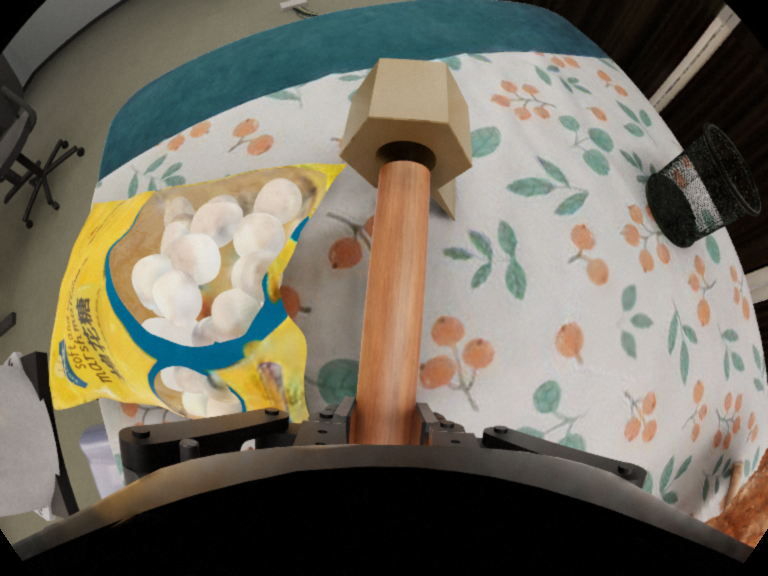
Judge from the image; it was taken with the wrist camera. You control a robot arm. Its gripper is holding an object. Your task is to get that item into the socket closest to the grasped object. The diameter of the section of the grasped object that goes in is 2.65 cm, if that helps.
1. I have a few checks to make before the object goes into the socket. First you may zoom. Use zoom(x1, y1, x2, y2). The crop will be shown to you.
zoom(280, 50, 550, 320)
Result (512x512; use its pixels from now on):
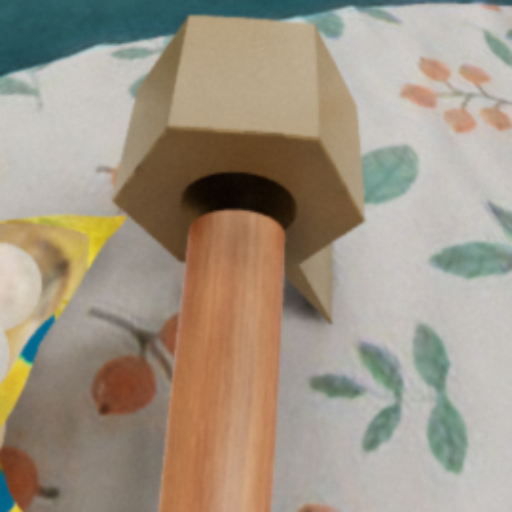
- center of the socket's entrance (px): (238,209)
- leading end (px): (237,233)
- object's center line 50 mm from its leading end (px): (224,411)
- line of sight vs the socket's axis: 52.3 degrees
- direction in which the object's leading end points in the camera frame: [0.08, -0.99, 0.13]
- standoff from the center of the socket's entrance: 4 mm
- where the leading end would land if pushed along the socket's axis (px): (238,221)
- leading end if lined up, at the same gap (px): (237,221)

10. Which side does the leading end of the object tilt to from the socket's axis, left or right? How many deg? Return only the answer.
left, 0.5 degrees

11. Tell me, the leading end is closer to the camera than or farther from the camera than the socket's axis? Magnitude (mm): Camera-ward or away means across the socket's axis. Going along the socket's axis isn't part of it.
farther, 5 mm

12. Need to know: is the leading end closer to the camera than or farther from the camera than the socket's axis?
farther

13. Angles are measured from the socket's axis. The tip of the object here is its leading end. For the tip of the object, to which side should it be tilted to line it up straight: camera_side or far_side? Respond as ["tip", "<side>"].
["tip", "far_side"]
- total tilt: 6.5 degrees
